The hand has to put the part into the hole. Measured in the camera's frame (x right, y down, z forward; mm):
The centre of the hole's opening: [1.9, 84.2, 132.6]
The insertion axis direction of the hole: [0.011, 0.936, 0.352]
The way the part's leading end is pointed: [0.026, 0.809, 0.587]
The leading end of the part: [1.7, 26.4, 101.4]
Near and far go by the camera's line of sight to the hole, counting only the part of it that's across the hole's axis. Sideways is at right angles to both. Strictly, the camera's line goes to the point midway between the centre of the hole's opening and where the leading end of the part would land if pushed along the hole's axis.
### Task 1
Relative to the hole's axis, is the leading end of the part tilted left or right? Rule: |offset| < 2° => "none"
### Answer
none

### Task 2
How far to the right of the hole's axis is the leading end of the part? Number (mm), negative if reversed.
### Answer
0.6

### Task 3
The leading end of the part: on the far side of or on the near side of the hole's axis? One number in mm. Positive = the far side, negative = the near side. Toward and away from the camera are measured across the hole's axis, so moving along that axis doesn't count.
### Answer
-8.7

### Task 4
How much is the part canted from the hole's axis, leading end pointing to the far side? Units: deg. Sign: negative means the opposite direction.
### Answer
15
